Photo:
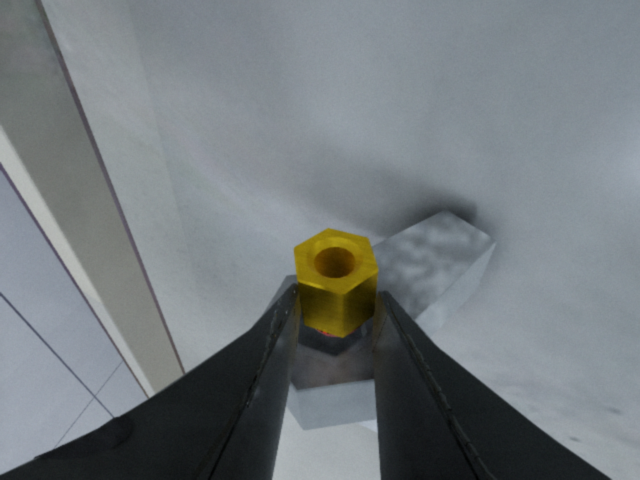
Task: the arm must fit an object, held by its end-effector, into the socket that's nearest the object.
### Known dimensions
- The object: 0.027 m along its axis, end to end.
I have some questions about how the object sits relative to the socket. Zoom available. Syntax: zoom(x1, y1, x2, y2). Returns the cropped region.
zoom(240, 180, 440, 380)
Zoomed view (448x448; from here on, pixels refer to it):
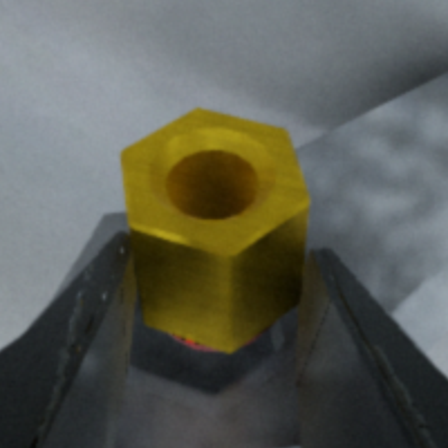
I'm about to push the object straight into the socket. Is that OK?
Not yet. Shift the object 2.5 mm left and 1.9 mm away from the camera. Then guide it straight in.
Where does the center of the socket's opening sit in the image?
(199,314)
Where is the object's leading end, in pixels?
(215,297)
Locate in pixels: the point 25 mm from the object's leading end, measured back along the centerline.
(212,183)
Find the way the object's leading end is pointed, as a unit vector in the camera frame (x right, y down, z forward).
[0.05, 0.71, 0.71]
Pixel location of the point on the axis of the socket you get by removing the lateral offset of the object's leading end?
(198,286)
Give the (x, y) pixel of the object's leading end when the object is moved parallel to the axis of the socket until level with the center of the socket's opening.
(215,325)
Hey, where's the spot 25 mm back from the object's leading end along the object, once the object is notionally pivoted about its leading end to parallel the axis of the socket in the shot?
(215,181)
